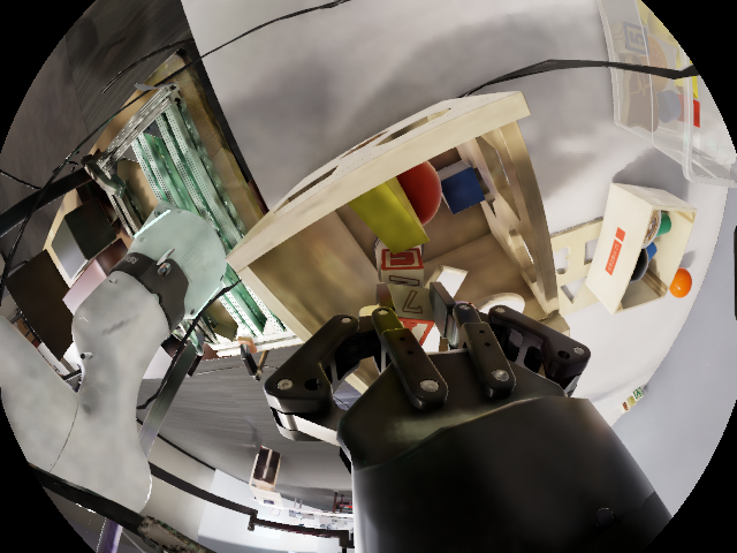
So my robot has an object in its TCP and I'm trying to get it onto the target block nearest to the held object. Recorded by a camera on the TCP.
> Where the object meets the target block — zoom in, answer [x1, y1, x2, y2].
[340, 210, 460, 330]
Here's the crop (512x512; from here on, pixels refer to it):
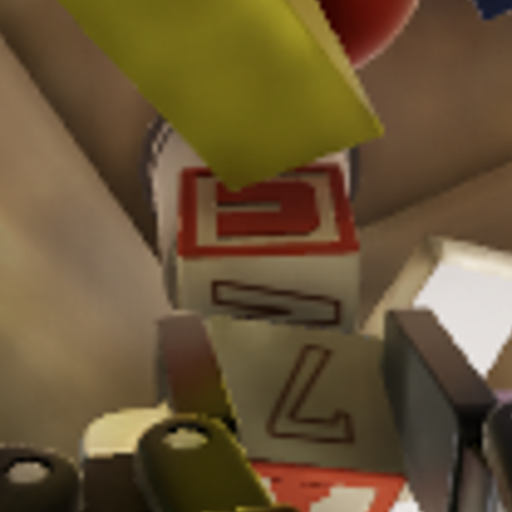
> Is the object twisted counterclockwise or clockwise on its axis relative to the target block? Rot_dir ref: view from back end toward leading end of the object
clockwise
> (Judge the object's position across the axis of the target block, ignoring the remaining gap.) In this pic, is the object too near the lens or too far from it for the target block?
Too far
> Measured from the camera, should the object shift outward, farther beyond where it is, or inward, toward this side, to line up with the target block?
Inward
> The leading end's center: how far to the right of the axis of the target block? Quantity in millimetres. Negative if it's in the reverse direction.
0
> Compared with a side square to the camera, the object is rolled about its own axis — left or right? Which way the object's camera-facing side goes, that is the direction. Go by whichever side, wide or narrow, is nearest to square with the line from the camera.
right
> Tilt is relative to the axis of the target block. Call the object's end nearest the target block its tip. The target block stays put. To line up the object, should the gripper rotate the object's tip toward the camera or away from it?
Rotate the tip 7° away from the camera.
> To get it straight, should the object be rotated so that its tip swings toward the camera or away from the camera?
Away from the camera
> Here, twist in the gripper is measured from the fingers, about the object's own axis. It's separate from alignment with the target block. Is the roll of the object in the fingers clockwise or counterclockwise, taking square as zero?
clockwise
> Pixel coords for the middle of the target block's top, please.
(269, 329)
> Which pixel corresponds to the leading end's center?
(274, 386)
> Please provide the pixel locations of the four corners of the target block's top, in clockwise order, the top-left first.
(175, 256), (362, 250), (355, 396), (184, 401)
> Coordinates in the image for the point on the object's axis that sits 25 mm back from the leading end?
(285, 502)
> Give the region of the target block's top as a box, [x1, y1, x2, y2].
[175, 250, 362, 401]
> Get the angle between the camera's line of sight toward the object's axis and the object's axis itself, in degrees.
47 deg
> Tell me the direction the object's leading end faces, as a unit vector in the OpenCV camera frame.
[0.02, -0.66, 0.75]
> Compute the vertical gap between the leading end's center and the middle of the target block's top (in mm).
3 mm
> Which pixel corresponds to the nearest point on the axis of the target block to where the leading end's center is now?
(270, 340)
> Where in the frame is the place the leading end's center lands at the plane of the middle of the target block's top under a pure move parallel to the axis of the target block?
(273, 375)
